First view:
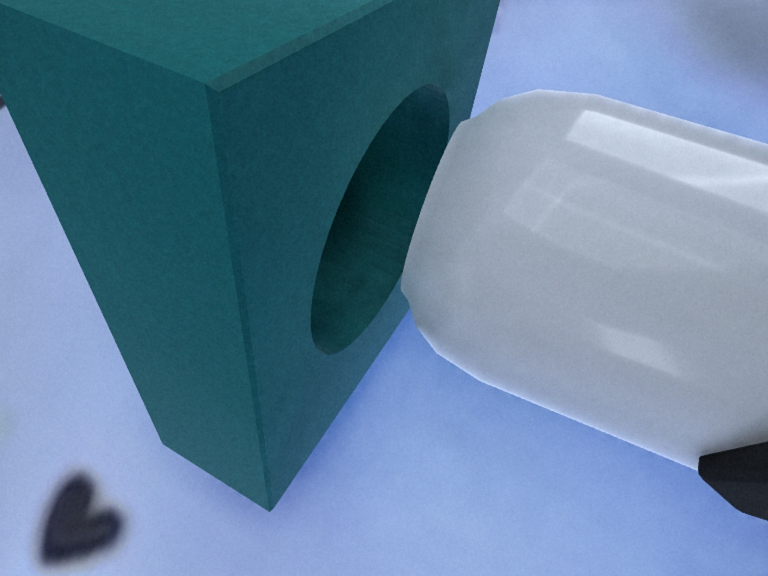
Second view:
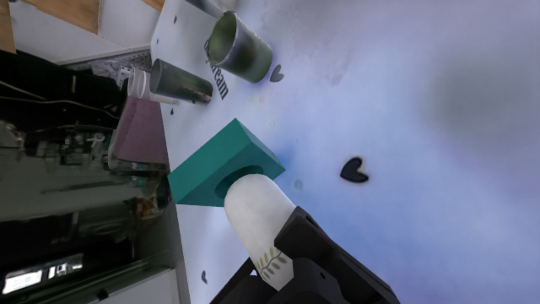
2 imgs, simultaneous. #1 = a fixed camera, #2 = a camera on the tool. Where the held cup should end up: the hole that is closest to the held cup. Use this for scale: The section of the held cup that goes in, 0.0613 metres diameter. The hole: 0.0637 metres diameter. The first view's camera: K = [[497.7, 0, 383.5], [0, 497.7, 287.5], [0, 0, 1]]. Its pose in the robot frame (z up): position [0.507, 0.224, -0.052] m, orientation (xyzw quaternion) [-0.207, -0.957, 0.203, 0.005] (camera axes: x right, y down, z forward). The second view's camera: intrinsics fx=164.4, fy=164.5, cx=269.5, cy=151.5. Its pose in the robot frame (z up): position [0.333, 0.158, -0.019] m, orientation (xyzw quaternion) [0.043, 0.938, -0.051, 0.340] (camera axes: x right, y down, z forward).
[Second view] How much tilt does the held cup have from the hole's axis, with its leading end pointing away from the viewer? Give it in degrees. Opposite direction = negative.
+1

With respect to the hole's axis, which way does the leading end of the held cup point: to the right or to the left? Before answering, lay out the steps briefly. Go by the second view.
Leading end at [242, 186]
50 mm back along its center line: [268, 222]
If it were straight, that would be at [263, 227]
The difference has a component of 6.6 px to the right
At about 1.03 px/mm, that's 6.6 / 1.03 = 6.4 mm
Its tail end leans asin(6.4 / 50) = 7° that way, so its leading end points to the left
=> Left

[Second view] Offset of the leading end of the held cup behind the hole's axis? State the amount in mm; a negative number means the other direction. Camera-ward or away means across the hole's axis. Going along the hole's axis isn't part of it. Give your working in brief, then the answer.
The second view: leading end at [242, 186], hole at [240, 182]
The first view: leading end at [433, 209], hole at [388, 228]
Let g be the gap along the axis, d the offset away from the second view's camera, and s the offset to the right in the second view
s ≈ -0.4 mm
In the second view it looks 4.1 mm out along the axis: 0.9 g + 0.43 d = 4.1
In the first view it looks -7.5 mm across the axis (down is positive): 0.94 d - 0.34 s = -7.5
Solving: g = 8.4 mm, d = -8.1 mm
=> -8.1
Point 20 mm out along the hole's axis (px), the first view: [469, 263]
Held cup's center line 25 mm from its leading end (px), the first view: [545, 249]
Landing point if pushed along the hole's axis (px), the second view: [238, 180]
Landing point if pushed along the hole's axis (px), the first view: [398, 195]

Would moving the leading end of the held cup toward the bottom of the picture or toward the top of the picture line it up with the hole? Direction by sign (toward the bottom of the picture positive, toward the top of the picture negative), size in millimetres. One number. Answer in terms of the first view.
+7.6
